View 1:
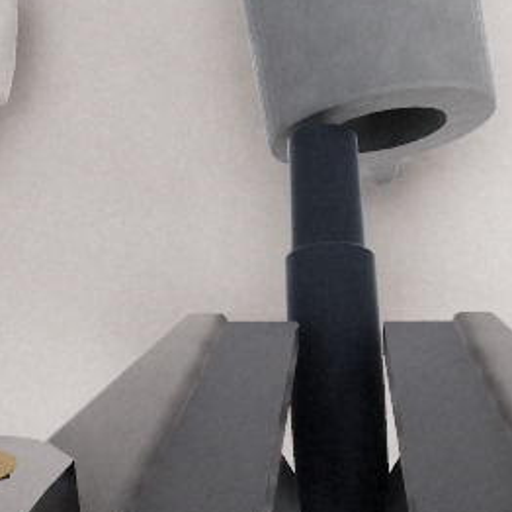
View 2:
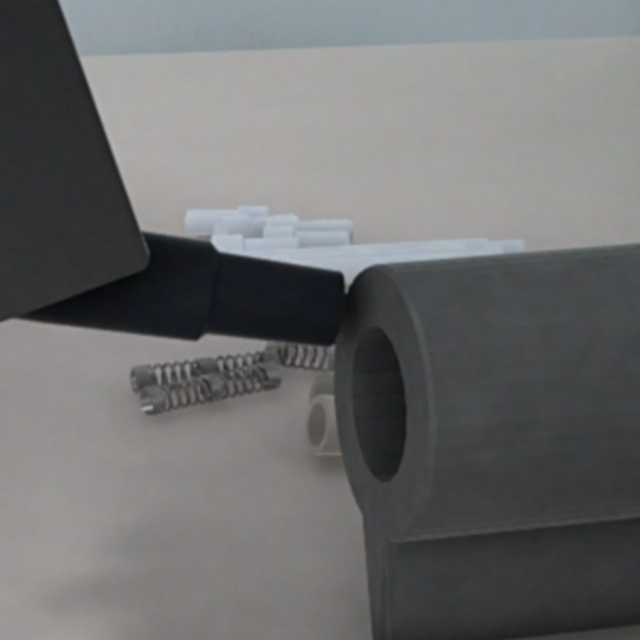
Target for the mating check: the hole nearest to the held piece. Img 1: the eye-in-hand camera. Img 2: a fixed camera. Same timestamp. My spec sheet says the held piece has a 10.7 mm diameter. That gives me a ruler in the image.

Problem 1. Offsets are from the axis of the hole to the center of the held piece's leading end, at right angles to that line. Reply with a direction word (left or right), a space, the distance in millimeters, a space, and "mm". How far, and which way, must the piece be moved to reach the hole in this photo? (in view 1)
right 7 mm
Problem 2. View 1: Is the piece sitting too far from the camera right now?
No
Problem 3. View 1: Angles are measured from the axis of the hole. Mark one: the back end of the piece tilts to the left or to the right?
left
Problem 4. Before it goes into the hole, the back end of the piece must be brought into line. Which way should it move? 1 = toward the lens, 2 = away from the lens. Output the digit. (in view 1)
2
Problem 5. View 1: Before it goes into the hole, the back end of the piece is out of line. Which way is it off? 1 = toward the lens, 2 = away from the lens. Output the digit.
1
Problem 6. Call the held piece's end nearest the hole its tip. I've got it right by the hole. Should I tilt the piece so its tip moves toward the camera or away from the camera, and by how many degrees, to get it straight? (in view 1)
Tip toward the camera, 11.4°
